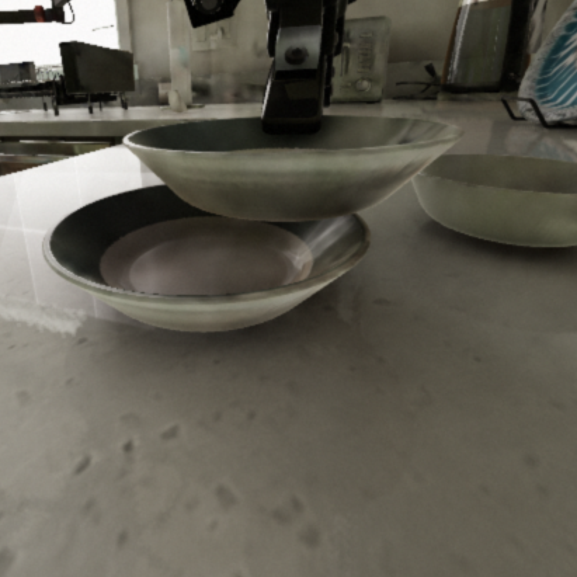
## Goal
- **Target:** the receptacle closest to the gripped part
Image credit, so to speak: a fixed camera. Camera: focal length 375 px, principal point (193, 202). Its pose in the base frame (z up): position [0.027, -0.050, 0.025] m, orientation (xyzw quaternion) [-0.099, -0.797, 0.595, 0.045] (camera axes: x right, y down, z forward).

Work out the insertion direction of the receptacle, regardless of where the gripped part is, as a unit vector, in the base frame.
[0.00, 0.00, -1.00]
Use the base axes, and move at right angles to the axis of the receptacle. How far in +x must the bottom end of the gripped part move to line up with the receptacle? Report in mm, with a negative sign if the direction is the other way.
23.0
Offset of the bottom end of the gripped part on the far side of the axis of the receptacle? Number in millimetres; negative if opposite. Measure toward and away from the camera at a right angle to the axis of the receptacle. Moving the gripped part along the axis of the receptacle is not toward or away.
8.2
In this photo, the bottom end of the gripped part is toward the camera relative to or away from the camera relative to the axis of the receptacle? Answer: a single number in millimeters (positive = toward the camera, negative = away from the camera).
-8.2
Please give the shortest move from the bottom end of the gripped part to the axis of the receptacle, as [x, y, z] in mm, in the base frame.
[23.0, 0.8, 0.0]
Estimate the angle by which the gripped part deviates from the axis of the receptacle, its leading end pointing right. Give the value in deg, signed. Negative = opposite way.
0
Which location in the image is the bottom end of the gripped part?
(276, 193)
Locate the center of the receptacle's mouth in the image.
(204, 218)
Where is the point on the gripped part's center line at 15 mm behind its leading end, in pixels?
(277, 144)
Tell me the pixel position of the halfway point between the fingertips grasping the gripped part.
(291, 134)
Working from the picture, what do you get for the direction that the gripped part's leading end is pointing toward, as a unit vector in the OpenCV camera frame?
[0.05, 0.96, 0.29]
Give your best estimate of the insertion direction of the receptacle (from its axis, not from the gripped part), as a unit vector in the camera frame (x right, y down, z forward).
[0.05, 0.96, 0.29]
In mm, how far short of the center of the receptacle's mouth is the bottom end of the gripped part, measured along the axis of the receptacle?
4.9 mm
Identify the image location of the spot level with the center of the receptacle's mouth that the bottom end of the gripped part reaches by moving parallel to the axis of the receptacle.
(276, 209)
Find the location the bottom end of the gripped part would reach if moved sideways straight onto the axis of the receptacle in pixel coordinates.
(204, 202)
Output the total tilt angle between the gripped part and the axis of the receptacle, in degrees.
0
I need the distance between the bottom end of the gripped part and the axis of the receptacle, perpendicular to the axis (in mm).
23.0
